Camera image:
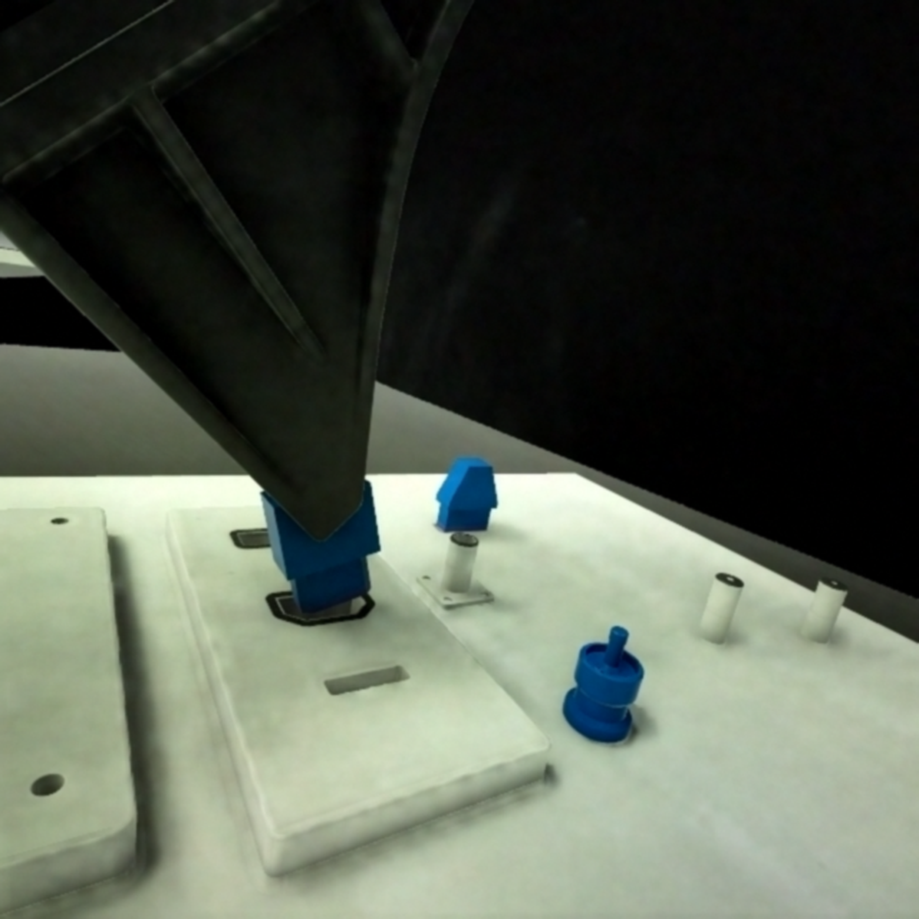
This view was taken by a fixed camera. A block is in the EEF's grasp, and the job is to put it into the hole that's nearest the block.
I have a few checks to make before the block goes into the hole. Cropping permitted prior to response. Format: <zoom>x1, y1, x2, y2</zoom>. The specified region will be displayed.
<zoom>220, 470, 430, 680</zoom>
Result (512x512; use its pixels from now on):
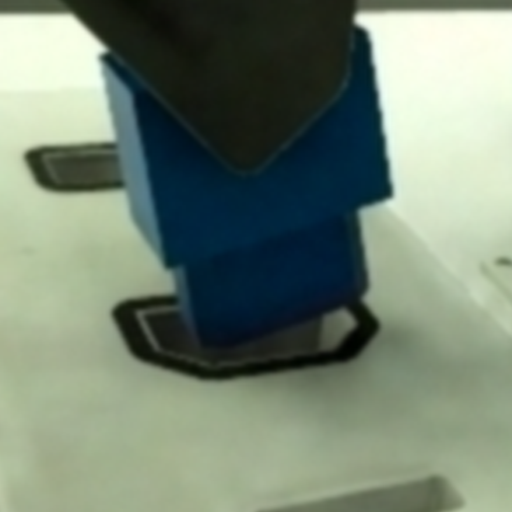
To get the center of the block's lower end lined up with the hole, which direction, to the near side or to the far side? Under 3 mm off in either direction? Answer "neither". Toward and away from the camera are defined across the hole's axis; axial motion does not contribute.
neither
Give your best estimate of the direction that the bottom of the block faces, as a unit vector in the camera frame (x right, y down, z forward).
[0.09, 0.95, 0.30]
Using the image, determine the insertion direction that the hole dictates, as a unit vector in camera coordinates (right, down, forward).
[-0.18, 0.95, 0.26]
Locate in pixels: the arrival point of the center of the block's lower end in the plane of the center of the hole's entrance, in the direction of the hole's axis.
[276, 335]
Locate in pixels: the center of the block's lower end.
[280, 308]
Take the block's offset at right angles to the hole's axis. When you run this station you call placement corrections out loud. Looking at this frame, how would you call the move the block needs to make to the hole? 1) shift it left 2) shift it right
1
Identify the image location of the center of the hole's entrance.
[254, 327]
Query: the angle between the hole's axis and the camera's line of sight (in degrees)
59.8 deg
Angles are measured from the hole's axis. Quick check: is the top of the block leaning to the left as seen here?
Yes.
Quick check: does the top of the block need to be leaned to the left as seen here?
No.
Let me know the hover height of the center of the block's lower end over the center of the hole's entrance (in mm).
2.9 mm
